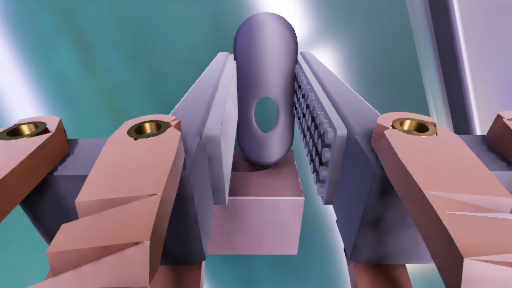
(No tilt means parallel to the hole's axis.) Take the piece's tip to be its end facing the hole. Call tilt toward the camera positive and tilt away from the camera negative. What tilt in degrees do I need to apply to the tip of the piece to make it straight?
-11°
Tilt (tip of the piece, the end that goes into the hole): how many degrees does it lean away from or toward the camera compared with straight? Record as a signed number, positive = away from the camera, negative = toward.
-11°
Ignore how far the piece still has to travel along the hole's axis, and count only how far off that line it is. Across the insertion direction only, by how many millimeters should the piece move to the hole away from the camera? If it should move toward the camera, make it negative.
+5 mm
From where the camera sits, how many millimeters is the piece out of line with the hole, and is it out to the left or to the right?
9 mm, to the right
